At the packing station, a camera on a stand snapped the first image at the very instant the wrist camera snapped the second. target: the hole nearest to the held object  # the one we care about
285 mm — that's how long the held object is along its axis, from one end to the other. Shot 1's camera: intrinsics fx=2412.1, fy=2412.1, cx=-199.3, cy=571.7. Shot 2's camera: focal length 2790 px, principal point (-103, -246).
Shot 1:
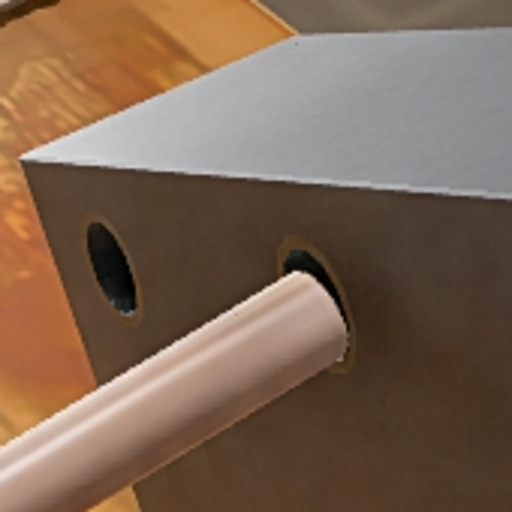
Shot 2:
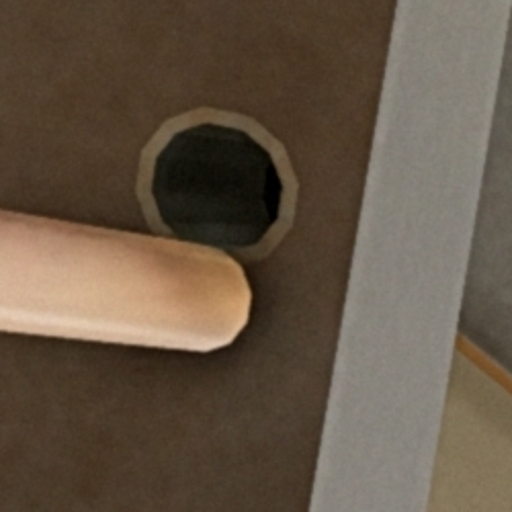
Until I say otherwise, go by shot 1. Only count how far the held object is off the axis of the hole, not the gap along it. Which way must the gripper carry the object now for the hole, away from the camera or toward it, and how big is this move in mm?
Away from the camera, 9.1 mm.
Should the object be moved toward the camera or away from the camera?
away from the camera
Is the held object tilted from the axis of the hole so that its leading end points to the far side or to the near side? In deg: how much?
Near side, 4°
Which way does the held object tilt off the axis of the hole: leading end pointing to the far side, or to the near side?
Near side
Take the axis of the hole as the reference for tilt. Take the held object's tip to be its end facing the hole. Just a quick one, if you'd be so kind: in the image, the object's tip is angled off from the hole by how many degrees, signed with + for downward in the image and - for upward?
-5°
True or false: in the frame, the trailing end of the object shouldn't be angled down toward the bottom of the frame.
True
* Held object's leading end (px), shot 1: (323, 312)
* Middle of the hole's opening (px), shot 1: (316, 305)
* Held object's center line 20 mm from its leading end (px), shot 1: (140, 417)
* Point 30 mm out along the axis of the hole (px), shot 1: (45, 431)
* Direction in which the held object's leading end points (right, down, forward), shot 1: [0.86, -0.49, 0.13]
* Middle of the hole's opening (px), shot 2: (215, 187)
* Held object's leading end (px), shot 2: (202, 297)
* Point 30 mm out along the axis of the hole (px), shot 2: (90, 177)
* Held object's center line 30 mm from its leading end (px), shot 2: (39, 276)
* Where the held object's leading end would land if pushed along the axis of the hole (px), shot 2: (217, 296)
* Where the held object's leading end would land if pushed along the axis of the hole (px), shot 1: (358, 295)
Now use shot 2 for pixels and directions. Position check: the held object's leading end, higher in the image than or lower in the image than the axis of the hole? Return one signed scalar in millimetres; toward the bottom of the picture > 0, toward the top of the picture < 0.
+9.2
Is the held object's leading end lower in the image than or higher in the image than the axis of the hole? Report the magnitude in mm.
Lower, 9.2 mm
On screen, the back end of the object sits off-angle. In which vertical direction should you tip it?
Down
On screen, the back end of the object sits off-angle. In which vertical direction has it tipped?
Up
